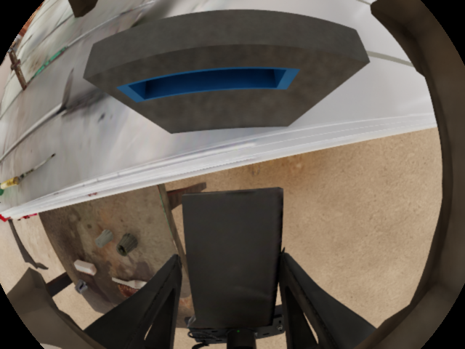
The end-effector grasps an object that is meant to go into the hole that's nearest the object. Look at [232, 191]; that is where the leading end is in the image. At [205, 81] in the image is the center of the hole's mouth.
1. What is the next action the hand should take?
Shift the object 9.0 mm left and 31.2 mm toward the camera. Then push it straight in.
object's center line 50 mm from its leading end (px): [238, 273]
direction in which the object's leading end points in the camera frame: [-0.07, -1.00, -0.03]
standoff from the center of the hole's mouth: 44.4 mm
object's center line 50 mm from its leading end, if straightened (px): [237, 274]
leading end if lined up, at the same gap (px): [211, 202]
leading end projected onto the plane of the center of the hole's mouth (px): [227, 108]
